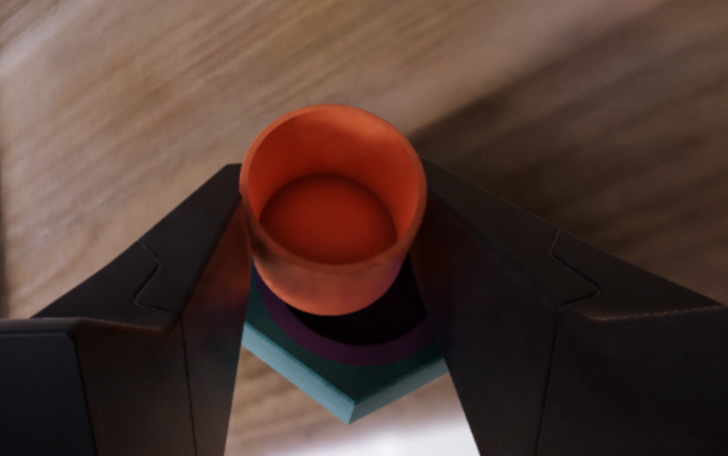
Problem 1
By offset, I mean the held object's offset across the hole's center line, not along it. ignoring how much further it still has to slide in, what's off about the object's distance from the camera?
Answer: it's too far
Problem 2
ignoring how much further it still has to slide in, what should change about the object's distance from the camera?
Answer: make it closer
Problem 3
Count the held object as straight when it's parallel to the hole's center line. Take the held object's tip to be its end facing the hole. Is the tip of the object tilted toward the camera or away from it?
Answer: away
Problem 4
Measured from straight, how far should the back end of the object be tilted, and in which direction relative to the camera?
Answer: 2°, away from the camera
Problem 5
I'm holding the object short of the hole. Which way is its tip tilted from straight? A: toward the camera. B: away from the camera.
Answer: B
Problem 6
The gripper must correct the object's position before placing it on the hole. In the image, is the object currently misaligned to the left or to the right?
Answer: To the left
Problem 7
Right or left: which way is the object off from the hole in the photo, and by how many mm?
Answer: Left, 5.8 mm
